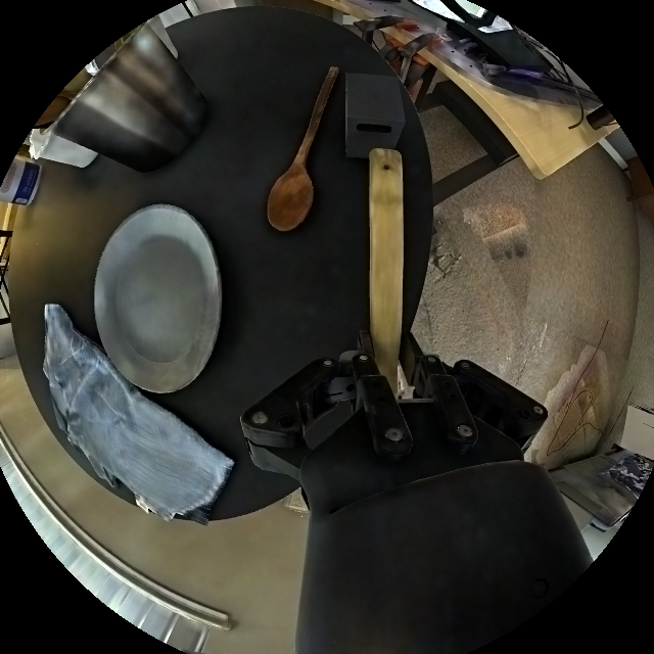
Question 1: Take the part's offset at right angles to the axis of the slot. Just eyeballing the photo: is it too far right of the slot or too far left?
It's too far right.
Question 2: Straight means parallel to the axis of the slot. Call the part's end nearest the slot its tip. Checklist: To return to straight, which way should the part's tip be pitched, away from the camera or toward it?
The tip should be pitched 4° toward the camera.
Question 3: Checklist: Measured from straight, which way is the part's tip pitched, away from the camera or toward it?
The tip is pitched 4° away from the camera.
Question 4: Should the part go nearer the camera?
Yes
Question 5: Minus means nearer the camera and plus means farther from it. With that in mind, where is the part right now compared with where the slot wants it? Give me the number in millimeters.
+5 mm
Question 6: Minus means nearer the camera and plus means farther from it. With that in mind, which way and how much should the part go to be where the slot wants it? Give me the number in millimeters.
-5 mm
